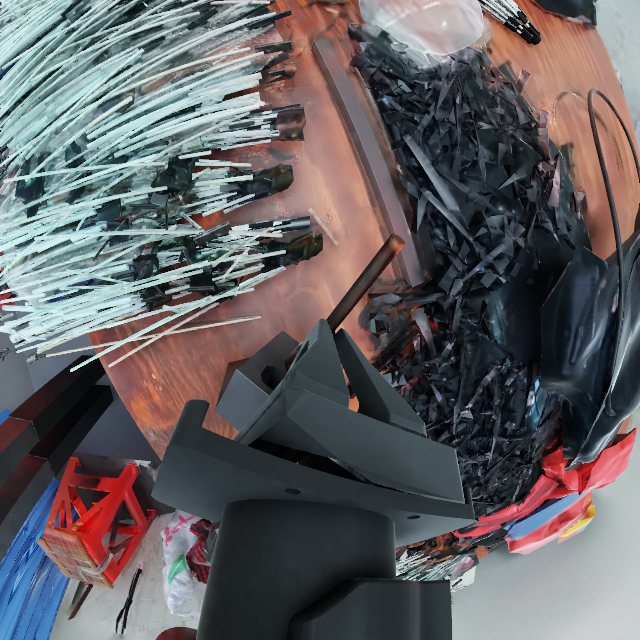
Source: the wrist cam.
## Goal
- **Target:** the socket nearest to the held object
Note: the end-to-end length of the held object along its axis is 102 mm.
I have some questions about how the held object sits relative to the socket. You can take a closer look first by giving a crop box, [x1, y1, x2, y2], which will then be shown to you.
[220, 300, 370, 450]
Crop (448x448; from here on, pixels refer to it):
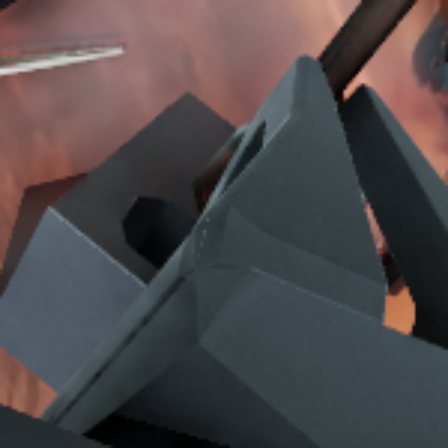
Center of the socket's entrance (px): (164,233)
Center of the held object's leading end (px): (222,211)
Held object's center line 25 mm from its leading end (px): (280,138)
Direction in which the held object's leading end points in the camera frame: [-0.49, 0.65, 0.58]
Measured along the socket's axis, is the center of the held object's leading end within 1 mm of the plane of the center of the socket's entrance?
No
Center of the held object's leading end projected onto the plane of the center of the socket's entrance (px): (198,244)
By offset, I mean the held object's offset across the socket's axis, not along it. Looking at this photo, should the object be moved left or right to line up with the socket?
It should be moved left.
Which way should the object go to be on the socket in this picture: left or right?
left
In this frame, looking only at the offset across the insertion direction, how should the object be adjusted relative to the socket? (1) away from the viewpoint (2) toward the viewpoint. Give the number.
2
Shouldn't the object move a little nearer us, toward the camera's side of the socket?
Yes
